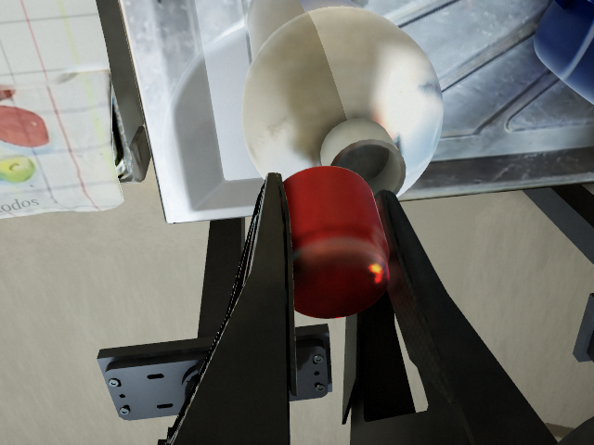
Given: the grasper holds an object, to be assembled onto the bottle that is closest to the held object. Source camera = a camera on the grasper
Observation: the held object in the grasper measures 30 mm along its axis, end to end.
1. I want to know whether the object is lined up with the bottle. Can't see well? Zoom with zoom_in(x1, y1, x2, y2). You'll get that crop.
zoom_in(180, 10, 480, 310)
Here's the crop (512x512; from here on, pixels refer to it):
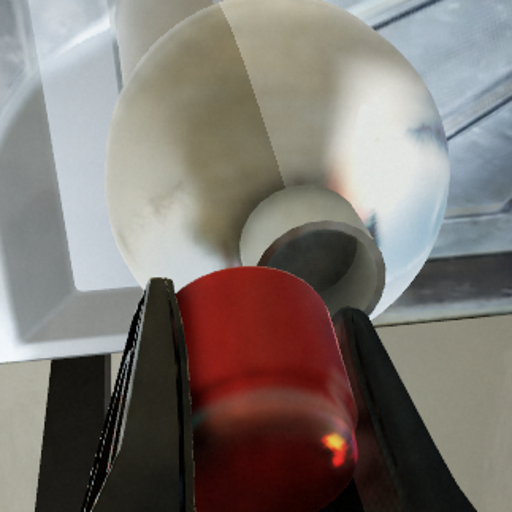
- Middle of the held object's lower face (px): [240, 331]
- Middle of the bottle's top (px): [319, 283]
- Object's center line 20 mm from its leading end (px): [257, 425]
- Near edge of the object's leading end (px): [212, 266]
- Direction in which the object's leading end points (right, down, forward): [-0.09, -0.69, 0.72]
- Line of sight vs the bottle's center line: 29°
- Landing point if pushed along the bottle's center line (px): [234, 306]
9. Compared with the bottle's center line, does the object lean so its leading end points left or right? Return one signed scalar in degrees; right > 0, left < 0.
4
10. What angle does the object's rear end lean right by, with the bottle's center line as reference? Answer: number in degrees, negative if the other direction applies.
-4
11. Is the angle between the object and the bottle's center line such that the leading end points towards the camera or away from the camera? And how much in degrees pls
12° towards
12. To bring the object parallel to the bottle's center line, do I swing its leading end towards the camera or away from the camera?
Away
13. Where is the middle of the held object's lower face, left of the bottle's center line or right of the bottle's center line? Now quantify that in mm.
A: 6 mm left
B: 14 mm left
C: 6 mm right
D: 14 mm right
B
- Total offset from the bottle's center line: 15 mm
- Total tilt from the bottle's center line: 13°
